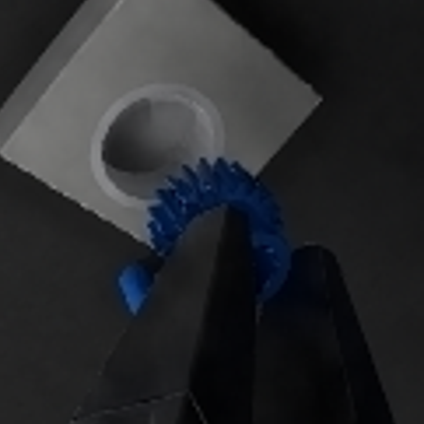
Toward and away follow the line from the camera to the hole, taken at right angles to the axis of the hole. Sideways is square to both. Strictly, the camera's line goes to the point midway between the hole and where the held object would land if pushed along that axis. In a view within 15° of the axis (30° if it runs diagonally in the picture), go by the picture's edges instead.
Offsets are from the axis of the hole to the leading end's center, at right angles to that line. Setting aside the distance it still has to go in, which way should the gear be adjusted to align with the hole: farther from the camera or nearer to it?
Nearer
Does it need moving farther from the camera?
No.
